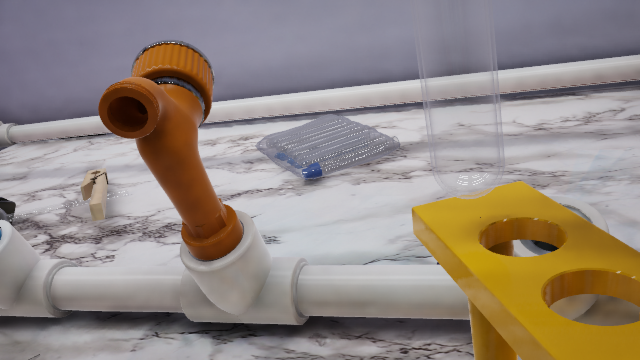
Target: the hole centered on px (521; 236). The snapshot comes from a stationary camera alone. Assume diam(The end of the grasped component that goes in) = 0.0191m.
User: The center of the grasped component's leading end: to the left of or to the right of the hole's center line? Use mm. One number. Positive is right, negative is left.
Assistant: -12

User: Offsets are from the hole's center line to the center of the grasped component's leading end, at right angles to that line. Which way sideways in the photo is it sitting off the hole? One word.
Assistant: left

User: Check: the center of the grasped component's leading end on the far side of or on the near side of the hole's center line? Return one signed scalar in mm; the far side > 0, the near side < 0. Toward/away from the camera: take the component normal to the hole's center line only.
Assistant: +7

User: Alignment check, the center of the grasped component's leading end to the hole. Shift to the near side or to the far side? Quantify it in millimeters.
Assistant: near side, 7 mm

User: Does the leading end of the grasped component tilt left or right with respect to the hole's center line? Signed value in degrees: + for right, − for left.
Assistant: +0.8

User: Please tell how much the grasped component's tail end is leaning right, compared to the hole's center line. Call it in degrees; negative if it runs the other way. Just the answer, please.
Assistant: -0.8

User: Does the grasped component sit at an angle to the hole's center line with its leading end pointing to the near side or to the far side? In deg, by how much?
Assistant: far side, 1.1 degrees

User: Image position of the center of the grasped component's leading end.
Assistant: (470, 195)

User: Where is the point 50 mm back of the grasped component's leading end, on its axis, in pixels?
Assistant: (451, 14)

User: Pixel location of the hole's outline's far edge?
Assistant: (518, 218)

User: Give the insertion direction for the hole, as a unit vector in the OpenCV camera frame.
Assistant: [0.17, 0.92, 0.34]

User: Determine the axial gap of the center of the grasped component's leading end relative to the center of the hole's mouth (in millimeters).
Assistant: 10 mm

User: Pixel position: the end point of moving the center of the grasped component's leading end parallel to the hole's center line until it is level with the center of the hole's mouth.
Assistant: (473, 226)
